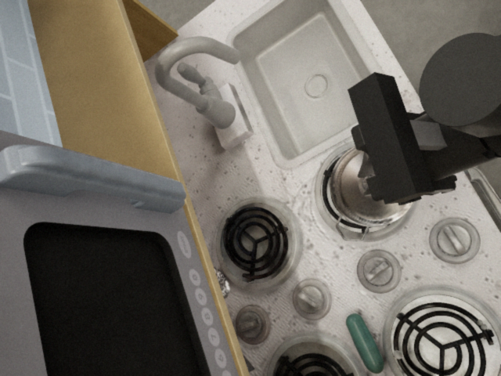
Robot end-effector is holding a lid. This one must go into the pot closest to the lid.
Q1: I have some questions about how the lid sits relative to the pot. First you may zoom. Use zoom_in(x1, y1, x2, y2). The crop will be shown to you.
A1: zoom_in(300, 90, 460, 250)
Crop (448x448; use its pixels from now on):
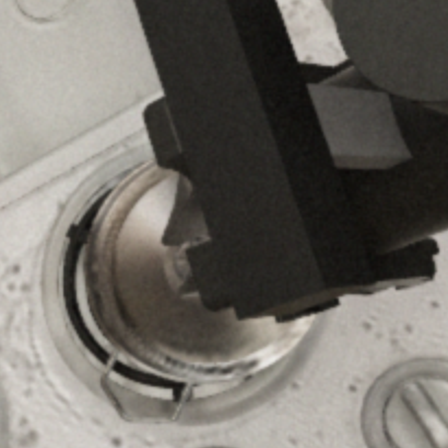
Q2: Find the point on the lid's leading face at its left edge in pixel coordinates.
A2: (98, 274)
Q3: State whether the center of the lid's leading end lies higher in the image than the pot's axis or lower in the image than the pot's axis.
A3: Lower
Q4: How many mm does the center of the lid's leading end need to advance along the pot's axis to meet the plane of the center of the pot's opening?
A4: Can't tell exactly from nearly end-on: about 0 to 43 mm. A look from the side would help.
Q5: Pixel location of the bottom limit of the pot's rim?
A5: (207, 378)
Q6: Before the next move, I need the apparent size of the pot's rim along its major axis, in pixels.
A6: 238 px
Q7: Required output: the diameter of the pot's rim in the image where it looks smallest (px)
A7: 228 px
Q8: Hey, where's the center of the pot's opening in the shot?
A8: (201, 261)
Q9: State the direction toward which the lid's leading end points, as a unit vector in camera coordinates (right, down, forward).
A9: [0.51, 0.08, 0.86]
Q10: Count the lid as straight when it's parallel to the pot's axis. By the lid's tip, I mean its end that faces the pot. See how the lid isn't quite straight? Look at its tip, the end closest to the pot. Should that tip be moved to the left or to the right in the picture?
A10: Left
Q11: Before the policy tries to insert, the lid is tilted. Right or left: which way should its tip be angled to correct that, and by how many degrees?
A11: Left, 4 degrees
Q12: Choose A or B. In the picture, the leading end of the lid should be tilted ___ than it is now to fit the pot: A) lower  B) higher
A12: A
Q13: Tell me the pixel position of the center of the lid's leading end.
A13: (207, 265)
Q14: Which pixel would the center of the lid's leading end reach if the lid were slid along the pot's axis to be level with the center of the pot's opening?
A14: (210, 267)
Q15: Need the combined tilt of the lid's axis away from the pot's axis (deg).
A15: 5 deg
